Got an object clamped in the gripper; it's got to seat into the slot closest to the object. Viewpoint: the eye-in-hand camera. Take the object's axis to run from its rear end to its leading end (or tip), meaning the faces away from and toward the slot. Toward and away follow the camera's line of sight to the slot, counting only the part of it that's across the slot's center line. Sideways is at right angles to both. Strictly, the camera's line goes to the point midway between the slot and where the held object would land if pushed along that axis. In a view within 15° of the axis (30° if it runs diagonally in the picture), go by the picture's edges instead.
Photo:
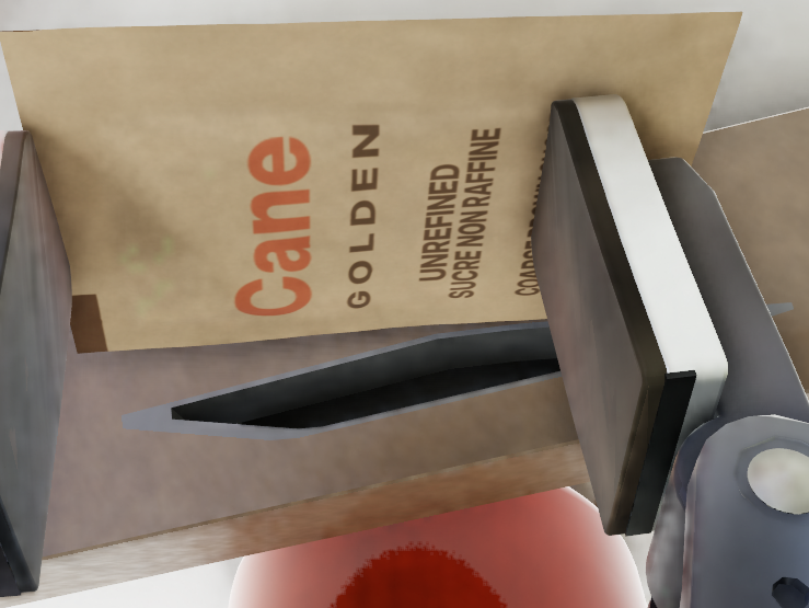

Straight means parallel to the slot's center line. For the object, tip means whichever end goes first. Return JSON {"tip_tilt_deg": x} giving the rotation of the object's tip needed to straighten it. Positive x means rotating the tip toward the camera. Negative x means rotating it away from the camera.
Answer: {"tip_tilt_deg": -11}

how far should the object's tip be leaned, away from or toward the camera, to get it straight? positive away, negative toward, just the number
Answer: +11°

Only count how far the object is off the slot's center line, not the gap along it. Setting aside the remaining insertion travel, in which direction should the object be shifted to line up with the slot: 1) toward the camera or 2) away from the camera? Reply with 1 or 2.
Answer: 1

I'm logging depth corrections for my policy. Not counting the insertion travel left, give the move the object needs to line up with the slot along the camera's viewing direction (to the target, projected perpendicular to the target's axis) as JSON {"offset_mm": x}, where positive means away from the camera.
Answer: {"offset_mm": -3.1}

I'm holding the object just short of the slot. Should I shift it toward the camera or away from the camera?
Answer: I should shift it toward the camera.

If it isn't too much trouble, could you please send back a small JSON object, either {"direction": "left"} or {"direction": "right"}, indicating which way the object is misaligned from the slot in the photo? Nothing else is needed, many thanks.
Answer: {"direction": "left"}

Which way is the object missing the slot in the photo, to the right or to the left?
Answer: It's missing it to the left.

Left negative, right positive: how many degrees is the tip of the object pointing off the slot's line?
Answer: -19°

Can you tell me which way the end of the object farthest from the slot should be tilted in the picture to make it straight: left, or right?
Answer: Left
